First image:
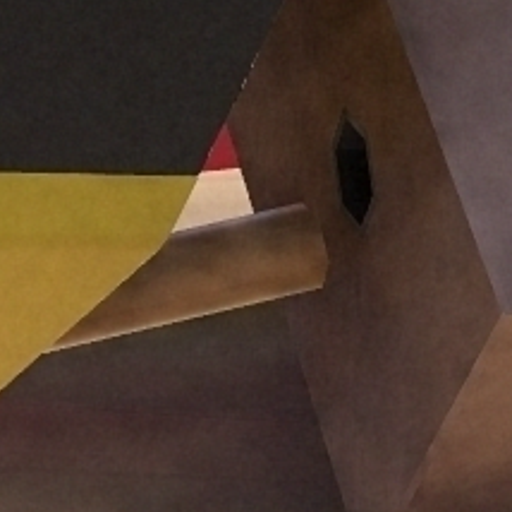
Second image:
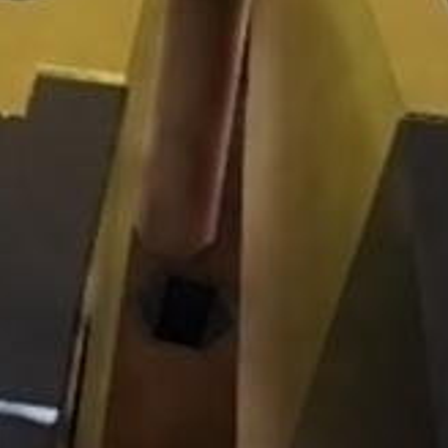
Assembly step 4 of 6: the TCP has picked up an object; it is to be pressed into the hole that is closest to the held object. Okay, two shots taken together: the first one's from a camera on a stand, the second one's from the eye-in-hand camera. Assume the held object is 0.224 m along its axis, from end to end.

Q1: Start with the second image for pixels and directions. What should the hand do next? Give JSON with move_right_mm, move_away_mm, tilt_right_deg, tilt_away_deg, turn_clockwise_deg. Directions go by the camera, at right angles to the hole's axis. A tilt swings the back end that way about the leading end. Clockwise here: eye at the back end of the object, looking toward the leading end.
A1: {"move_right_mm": 3.0, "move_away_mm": -5.2, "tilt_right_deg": 4, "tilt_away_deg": -4, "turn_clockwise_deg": 0}
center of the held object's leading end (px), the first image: [312, 245]
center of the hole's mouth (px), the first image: [353, 172]
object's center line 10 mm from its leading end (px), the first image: [208, 269]
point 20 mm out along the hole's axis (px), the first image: [138, 195]
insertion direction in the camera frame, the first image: [0.93, -0.17, 0.34]
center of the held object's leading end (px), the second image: [173, 231]
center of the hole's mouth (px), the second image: [185, 312]
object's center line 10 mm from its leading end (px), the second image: [184, 151]
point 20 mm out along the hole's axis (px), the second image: [224, 165]
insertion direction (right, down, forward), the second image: [-0.23, 0.79, 0.57]
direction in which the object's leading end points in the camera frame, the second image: [-0.16, 0.84, 0.51]
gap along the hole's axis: 5 mm
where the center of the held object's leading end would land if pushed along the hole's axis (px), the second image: [165, 265]
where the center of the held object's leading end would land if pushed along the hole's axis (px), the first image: [362, 238]
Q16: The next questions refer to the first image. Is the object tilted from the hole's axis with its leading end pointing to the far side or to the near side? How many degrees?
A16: 2° to the far side
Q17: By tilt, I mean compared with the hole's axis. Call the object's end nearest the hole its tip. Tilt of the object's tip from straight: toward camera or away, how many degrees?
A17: Away, 2°
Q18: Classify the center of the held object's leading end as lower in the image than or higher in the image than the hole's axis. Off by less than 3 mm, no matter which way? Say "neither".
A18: lower
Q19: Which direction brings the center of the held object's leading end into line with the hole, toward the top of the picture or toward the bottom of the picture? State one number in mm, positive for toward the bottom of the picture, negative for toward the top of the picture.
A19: -6
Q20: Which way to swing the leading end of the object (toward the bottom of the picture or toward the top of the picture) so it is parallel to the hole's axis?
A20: down
